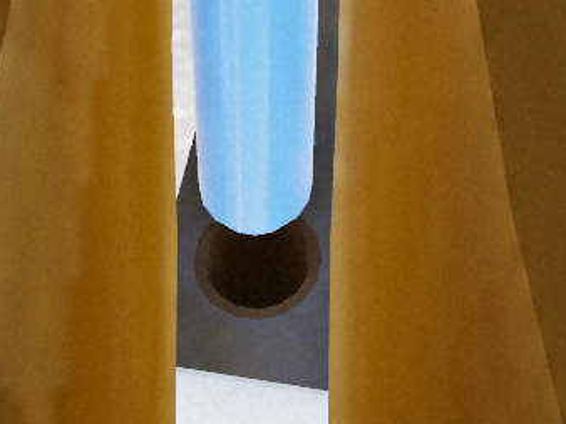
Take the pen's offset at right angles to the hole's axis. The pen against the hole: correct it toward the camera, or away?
away

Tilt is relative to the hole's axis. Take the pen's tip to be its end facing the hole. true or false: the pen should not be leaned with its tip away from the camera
false

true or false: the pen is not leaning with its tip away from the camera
true

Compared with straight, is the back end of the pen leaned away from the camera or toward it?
Away from the camera
